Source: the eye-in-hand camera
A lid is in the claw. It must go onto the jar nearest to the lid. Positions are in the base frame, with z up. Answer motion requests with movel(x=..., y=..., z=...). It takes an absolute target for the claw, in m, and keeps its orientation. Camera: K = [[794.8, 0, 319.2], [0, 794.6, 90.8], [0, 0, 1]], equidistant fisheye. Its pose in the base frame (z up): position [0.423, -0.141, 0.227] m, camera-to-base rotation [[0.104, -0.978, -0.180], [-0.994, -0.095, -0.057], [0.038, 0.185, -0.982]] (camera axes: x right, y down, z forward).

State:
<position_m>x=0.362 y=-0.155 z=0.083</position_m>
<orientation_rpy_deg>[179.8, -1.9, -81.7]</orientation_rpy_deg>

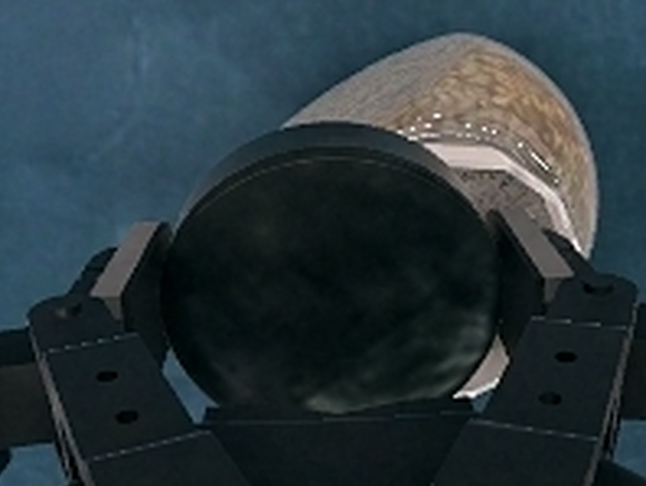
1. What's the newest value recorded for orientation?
[179.8, -1.9, -81.7]
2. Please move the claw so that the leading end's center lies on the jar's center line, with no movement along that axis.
movel(x=0.358, y=-0.182, z=0.083)
